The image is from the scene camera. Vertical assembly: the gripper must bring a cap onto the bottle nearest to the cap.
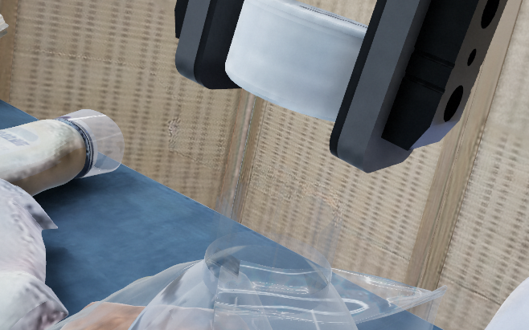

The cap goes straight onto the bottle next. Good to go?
Not yet. Swing the cap's tail end 7° left, pivoting on its lower end. Then push it straight on.
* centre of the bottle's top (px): (280, 206)
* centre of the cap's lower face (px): (302, 96)
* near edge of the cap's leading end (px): (298, 115)
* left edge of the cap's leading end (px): (224, 70)
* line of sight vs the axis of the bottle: 66°
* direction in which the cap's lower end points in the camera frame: [-0.33, 0.92, 0.20]
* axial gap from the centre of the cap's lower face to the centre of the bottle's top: 23.1 mm
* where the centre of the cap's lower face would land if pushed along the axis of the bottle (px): (279, 207)
